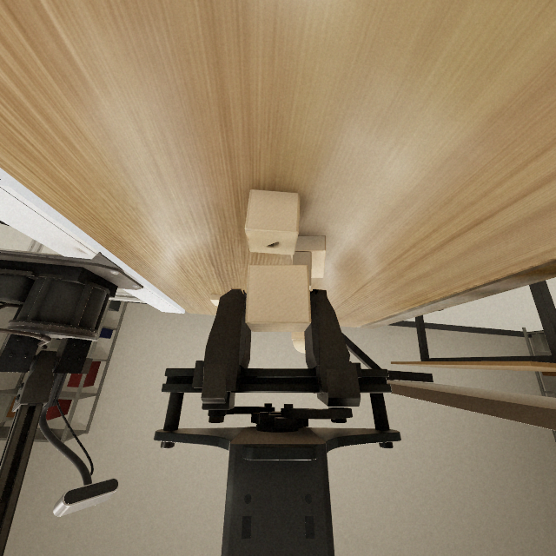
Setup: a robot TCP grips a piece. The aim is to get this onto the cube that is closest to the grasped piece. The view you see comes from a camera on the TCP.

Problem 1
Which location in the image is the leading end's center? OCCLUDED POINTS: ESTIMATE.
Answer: (278, 275)
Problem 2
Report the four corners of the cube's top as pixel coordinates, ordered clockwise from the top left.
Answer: (244, 229), (299, 233), (294, 255), (249, 252)
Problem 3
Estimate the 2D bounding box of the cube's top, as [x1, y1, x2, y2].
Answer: [244, 229, 299, 255]
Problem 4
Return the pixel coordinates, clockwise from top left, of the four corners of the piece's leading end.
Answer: (248, 264), (309, 264), (303, 283), (253, 283)
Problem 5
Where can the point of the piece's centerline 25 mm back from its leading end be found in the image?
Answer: (278, 319)
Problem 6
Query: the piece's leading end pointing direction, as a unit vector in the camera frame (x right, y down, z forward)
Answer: [0.00, -0.94, 0.35]
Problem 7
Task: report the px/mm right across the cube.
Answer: 1.6
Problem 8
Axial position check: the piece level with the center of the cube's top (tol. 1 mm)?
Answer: no
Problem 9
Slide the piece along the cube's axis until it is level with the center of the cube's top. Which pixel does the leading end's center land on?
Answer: (281, 238)
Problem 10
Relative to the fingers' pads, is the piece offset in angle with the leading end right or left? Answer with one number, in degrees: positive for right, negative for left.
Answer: 0
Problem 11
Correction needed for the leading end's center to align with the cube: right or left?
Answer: left
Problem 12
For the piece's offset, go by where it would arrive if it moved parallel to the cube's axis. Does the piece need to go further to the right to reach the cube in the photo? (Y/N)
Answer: N
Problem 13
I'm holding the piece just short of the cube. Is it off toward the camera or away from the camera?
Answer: It's off toward the camera.
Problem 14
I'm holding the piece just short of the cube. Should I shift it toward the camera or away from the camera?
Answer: I should shift it away from the camera.
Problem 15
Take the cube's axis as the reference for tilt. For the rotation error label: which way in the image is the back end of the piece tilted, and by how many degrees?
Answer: Right, 4°
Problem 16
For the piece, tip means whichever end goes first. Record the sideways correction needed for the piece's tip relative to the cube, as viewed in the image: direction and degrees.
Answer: Right, 4°
